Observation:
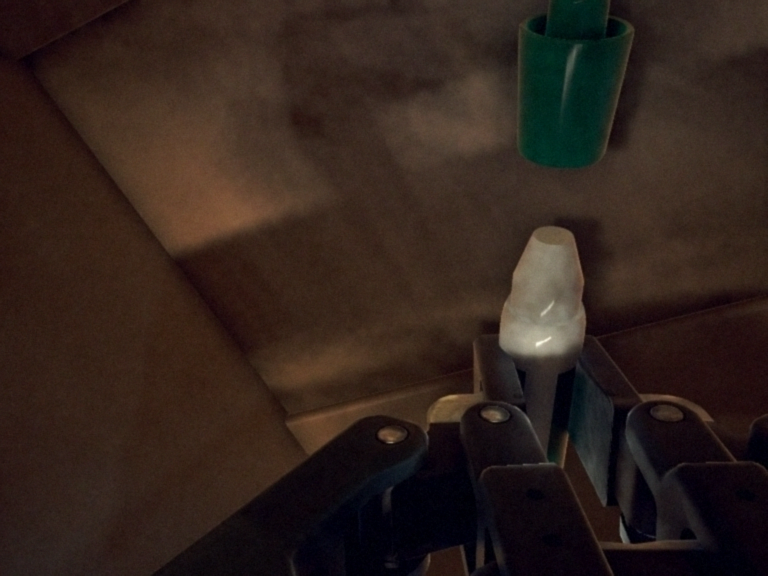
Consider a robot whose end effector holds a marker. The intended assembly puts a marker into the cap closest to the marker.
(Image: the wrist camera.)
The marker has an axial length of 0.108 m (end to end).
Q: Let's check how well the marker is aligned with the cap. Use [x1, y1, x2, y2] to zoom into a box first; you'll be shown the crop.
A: [370, 80, 700, 410]
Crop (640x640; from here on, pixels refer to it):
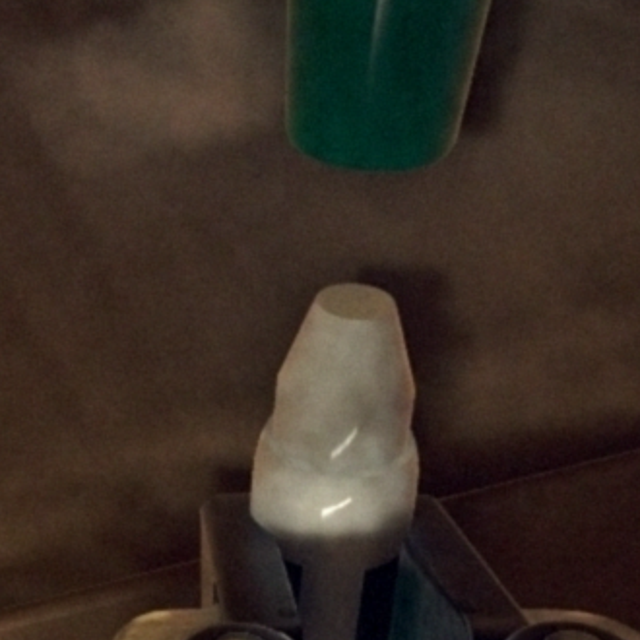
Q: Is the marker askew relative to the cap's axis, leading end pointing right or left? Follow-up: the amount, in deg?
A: 0.4 deg left
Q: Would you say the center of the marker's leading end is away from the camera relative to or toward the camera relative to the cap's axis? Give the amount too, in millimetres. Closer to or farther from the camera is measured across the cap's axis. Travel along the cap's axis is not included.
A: 2.9 mm toward
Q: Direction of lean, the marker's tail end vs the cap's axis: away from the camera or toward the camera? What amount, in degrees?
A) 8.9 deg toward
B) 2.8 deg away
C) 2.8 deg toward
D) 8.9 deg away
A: C
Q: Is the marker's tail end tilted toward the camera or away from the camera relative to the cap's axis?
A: Toward
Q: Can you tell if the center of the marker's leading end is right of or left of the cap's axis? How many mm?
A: 0.7 mm right
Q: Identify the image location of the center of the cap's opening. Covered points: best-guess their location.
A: x=369, y=136
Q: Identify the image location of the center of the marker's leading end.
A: x=355, y=301
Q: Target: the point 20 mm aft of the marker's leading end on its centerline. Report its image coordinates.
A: x=336, y=461
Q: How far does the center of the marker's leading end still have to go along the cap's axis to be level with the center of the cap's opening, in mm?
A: 16.9 mm
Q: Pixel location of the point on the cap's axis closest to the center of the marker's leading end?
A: x=350, y=286
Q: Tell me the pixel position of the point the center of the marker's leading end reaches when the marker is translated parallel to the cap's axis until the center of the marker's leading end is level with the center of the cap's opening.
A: x=375, y=149
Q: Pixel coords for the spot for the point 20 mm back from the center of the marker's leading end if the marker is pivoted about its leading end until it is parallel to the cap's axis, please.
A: x=335, y=456
